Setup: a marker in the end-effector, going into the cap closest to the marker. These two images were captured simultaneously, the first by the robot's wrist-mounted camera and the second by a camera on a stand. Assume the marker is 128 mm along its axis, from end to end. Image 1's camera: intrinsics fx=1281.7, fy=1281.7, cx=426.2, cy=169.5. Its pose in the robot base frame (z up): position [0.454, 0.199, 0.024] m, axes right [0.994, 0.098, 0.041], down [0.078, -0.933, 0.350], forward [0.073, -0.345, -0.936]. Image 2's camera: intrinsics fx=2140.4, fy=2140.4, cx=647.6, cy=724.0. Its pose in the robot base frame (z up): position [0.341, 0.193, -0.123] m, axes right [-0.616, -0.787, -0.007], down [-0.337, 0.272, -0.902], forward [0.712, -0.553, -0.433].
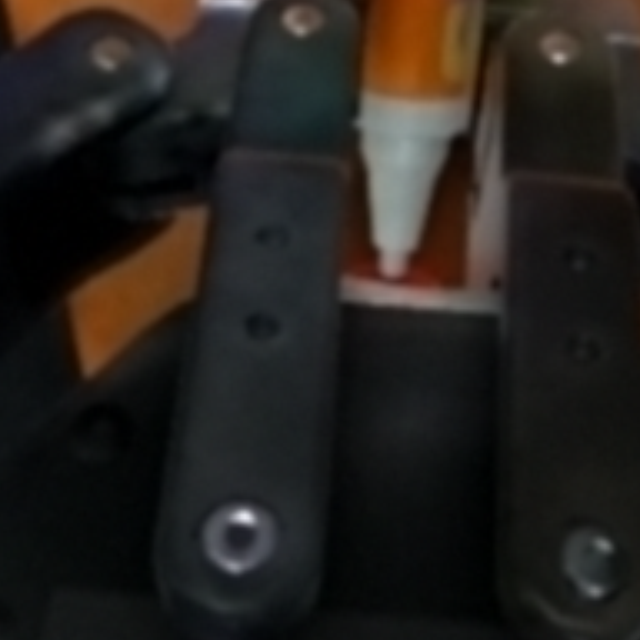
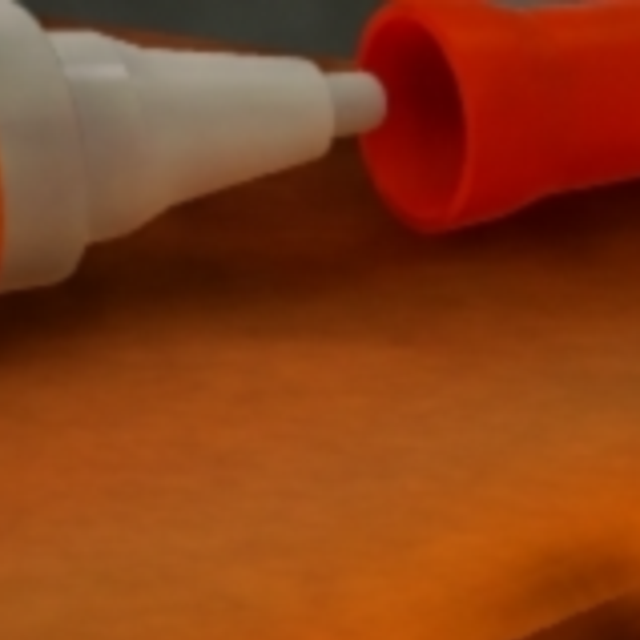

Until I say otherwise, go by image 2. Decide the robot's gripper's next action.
It's lined up and straight, so slide it straight in.
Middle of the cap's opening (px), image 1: [391, 286]
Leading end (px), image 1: [392, 274]
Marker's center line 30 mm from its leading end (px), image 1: [410, 77]
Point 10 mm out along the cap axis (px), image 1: [398, 223]
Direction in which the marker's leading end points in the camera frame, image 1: [-0.09, 0.93, 0.35]
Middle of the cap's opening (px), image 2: [411, 119]
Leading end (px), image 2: [378, 99]
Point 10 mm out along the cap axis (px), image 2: [277, 138]
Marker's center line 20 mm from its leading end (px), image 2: [90, 136]
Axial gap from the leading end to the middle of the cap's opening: 0.25 cm
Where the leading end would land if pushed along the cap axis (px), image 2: [411, 95]
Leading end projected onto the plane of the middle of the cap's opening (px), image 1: [391, 290]
